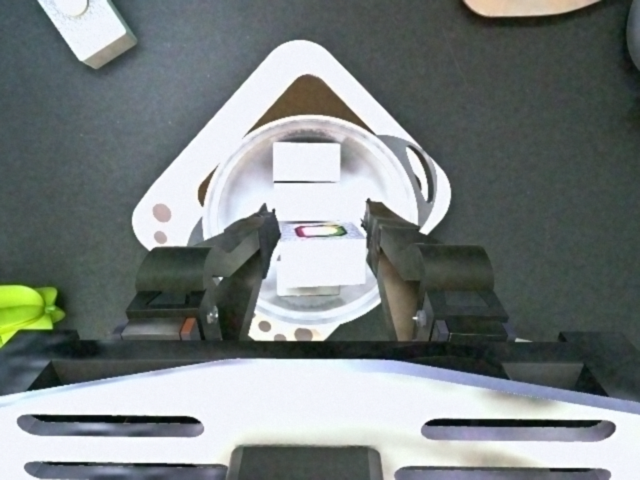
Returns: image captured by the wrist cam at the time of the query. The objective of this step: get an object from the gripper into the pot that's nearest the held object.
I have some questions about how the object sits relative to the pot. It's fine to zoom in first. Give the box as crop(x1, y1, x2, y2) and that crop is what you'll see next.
crop(170, 40, 530, 400)
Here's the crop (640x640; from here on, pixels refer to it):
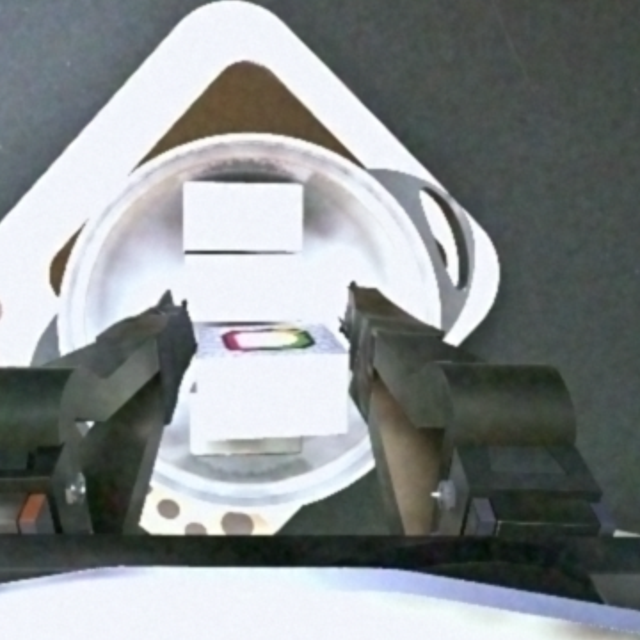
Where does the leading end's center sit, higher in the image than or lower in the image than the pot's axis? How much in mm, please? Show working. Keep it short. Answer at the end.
Leading end at (263, 360), pot at (252, 330)
Gap along the axis ≈ 4.9 mm
Pushed straight in, it lands at (262, 357)
Its miss has a component of 26.9 px toward the bottom of the picture
Scale that way ≈ 3.31 px/mm
Offset = 26.9 / 3.31 = 8.1 mm
Final answer: 8.1 mm lower
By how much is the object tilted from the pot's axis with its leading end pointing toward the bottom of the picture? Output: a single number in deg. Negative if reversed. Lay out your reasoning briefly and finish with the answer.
Leading end at (263, 360)
50 mm back along its center line: (282, 415)
If it were straight, that would be at (277, 396)
The difference has a component of 19.6 px toward the bottom of the picture
At about 4.37 px/mm, that's 19.6 / 4.37 = 4.5 mm
Its tail end leans asin(4.5 / 50) = 5° that way, so its leading end points toward the top of the picture
Final answer: -5
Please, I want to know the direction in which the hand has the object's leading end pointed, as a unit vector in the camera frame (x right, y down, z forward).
[-0.09, -0.24, 0.97]
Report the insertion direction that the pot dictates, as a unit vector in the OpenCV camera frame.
[-0.07, -0.16, 0.99]
